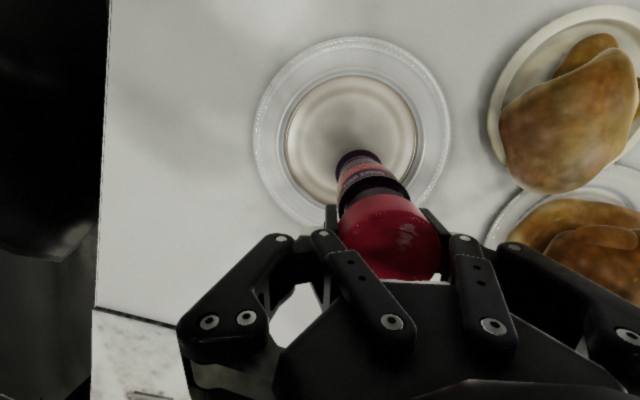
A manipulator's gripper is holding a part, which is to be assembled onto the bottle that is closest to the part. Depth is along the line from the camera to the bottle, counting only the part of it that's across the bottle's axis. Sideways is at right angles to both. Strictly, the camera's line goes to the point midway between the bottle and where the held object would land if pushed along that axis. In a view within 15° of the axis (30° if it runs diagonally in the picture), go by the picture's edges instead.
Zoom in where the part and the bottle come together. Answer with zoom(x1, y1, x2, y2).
zoom(290, 170, 450, 330)
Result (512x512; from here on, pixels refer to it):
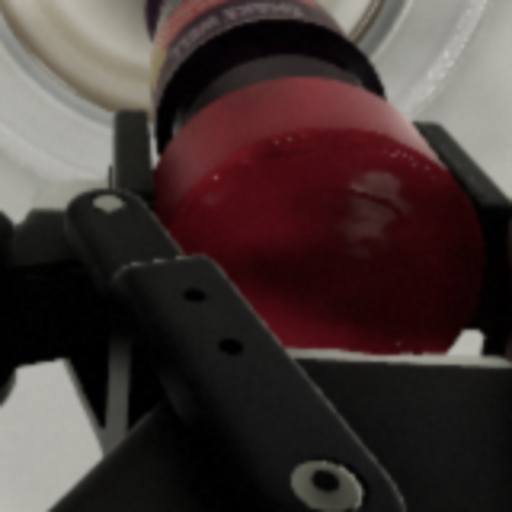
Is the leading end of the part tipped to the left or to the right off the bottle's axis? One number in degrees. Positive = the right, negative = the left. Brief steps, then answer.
Leading end at [290, 212]
20 mm back along its center line: [315, 278]
If it were straight, that would be at [315, 278]
The difference has a component of 0.2 px to the right
At about 6.8 px/mm, that's 0.2 / 6.8 = 0.0 mm
Its tail end leans asin(0.0 / 20) = 0° that way
=> 0
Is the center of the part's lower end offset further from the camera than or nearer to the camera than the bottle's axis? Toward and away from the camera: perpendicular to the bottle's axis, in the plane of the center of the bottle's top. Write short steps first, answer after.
Leading end at [290, 212], bottle at [280, 152]
Gap along the axis ≈ 30.5 mm
Pushed straight on, it lands at [261, 138]
Its miss has a component of 19.6 px nearer to the camera
Scale that way ≈ 4.41 px/mm
Offset = 19.6 / 4.41 = 4.4 mm
=> Nearer
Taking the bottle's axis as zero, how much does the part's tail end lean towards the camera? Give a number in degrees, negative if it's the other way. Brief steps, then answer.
If it were straight, the part would be seen about 31° from end-on
It's seen about 31° from end-on
Its tail end leans 31 - 31 = 0°
=> 0
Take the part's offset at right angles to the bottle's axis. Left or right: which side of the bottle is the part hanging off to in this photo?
left
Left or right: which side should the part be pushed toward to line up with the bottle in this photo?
right
